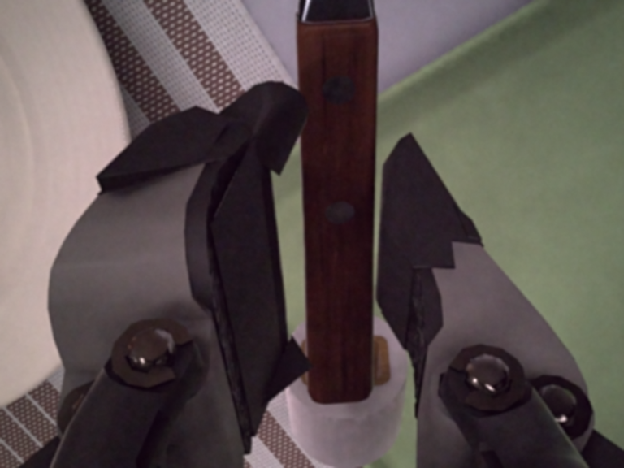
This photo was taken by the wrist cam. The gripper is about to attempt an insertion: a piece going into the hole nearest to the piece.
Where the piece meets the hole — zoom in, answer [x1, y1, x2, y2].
[160, 148, 480, 468]
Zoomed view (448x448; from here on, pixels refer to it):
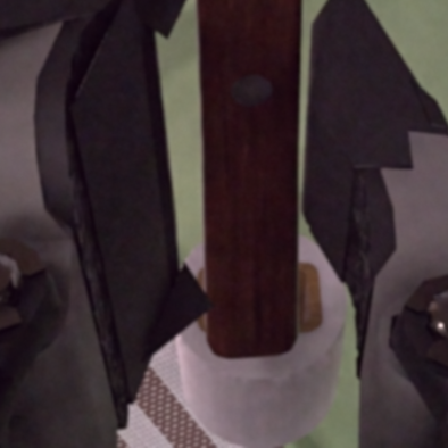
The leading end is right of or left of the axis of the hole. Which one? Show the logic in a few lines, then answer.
Leading end at [251, 341], hole at [258, 298]
Gap along the axis ≈ 16.5 mm
Pushed straight in, it lands at [252, 381]
Its miss has a component of 8.0 px left
Scale that way ≈ 5.09 px/mm
Offset = 8.0 / 5.09 = 1.6 mm
So: left
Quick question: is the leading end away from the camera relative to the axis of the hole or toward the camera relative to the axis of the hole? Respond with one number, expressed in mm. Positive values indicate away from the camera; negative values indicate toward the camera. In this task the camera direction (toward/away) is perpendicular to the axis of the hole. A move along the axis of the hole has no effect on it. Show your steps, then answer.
Leading end at [251, 341], hole at [258, 298]
Gap along the axis ≈ 16.5 mm
Pushed straight in, it lands at [252, 381]
Its miss has a component of 83.6 px toward the camera
Scale that way ≈ 4.62 px/mm
Offset = 83.6 / 4.62 = 18.1 mm
So: -18.1
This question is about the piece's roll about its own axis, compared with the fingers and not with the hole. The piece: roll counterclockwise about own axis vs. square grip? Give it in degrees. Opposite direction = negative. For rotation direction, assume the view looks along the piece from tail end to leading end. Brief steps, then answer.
Across its leading end, its midline runs from [213, 343] to [288, 338]
Square in the fingers, that would run from [213, 341] to [289, 340]
So it's rolled about 4° counterclockwise
So: 4
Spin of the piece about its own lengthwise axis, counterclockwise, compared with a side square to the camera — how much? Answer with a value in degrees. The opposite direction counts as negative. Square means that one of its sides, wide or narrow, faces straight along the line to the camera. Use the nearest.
4
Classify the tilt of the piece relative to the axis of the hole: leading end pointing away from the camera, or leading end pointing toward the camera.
toward
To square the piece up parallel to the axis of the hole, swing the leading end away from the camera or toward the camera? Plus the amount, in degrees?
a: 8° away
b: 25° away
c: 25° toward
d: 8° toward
a
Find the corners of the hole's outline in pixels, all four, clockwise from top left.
[208, 271], [306, 268], [311, 325], [209, 328]
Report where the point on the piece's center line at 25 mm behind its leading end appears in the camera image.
[250, 248]
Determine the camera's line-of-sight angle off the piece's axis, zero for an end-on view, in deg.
36
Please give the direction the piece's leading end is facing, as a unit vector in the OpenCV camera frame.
[0.03, 0.74, 0.67]
